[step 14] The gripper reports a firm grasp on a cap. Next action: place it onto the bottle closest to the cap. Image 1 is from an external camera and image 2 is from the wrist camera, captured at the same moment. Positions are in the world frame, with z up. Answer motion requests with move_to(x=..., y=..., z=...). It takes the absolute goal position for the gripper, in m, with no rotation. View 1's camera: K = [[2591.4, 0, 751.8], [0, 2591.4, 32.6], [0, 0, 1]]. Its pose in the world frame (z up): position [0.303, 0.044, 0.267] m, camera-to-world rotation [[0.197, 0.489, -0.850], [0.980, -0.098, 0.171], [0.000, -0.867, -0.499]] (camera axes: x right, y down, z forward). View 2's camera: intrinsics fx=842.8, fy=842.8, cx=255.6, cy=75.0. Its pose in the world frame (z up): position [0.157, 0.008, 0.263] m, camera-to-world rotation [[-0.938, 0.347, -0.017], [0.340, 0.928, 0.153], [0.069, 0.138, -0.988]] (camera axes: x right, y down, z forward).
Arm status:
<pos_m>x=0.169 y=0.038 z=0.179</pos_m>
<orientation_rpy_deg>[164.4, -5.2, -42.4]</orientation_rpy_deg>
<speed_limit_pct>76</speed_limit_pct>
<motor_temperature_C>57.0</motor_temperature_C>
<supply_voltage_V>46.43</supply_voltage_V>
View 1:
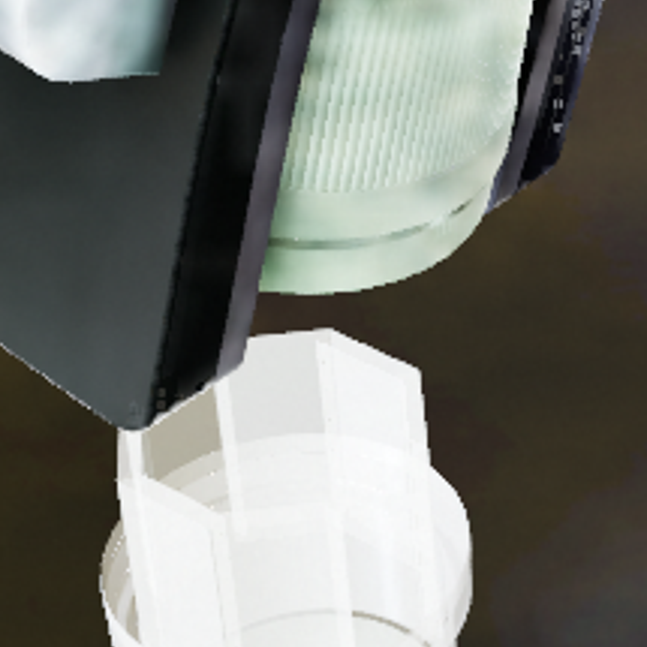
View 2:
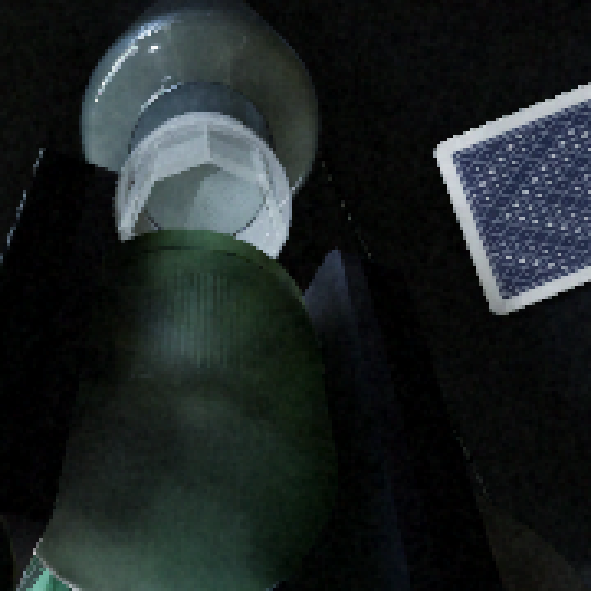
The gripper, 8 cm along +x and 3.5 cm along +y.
move_to(x=0.249, y=0.073, z=0.179)

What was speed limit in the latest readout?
76%
